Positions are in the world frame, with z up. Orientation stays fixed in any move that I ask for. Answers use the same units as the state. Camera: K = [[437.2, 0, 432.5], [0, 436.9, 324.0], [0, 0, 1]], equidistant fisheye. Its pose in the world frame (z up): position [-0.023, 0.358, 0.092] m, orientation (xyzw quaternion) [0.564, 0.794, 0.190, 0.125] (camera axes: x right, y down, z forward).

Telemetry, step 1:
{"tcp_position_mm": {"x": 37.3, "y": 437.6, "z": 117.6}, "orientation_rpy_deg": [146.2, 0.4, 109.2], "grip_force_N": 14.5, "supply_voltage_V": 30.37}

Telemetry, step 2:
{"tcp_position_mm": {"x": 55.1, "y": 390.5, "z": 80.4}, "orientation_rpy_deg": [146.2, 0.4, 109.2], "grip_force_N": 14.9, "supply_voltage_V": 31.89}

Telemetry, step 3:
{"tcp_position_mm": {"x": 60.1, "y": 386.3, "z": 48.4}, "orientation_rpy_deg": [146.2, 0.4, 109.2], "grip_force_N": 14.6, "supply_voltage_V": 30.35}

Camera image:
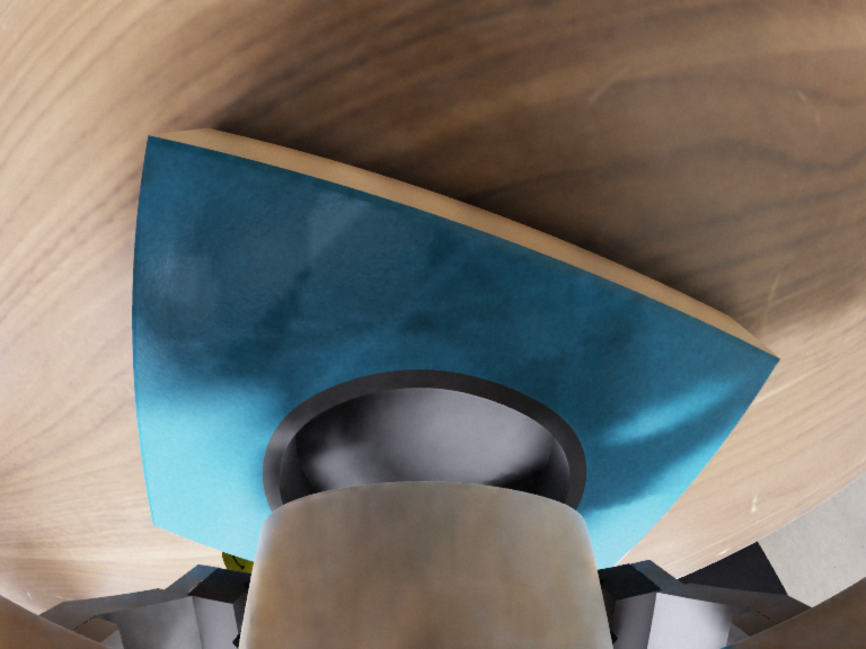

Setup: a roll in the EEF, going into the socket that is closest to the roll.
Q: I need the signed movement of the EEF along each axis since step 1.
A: {"x": 22.8, "y": -51.3, "z": -69.2}
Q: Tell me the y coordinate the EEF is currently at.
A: 386.3
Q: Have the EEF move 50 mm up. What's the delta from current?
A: {"x": 0.0, "y": 0.0, "z": 50.0}
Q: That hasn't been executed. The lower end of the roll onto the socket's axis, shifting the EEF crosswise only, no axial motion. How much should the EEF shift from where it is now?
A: {"x": 1.1, "y": 0.5, "z": 0.0}
